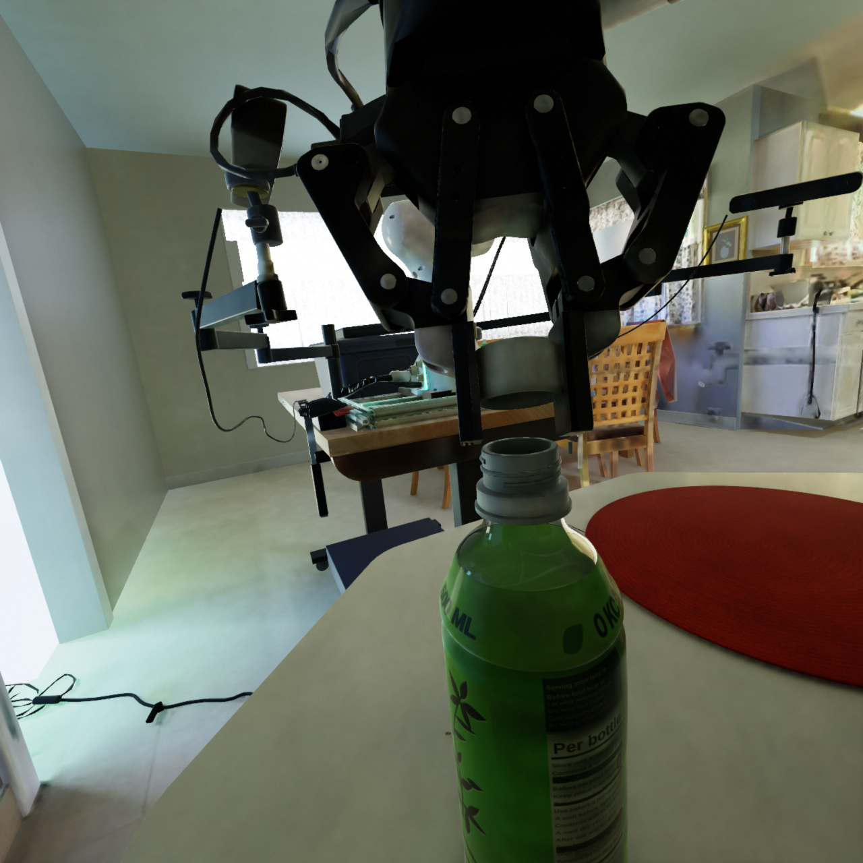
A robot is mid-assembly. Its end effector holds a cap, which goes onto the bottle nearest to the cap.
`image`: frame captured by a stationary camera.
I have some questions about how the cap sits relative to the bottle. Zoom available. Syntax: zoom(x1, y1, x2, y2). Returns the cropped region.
zoom(440, 320, 600, 480)
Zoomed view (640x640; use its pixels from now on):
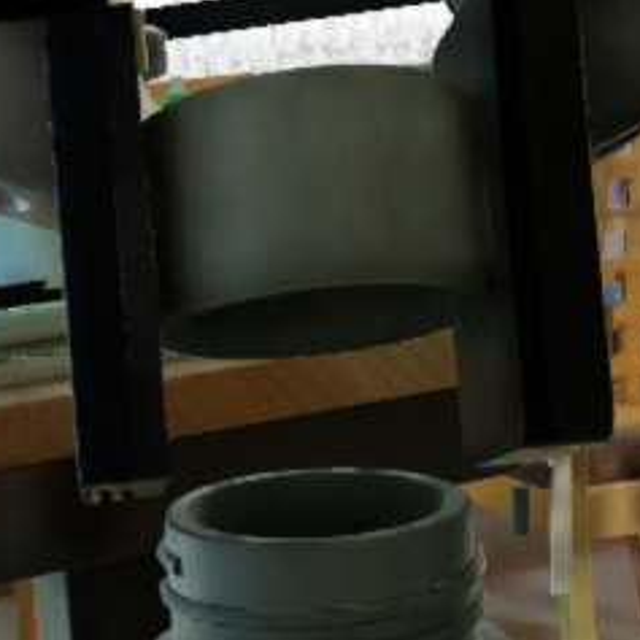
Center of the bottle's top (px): [315, 502]
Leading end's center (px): [316, 324]
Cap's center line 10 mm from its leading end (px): [304, 208]
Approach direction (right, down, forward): [0.10, 0.97, 0.21]
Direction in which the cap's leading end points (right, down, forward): [0.07, 0.99, -0.16]
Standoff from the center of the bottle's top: 15.0 mm
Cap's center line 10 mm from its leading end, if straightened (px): [309, 203]
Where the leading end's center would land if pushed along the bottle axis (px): [326, 501]
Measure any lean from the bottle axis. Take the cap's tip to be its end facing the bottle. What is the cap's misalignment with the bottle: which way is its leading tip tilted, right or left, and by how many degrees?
Right, 2.4 degrees
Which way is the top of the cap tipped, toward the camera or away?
away
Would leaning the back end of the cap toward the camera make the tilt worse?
No
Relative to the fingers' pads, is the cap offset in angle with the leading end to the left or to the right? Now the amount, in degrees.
0.5° right
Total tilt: 21.1°
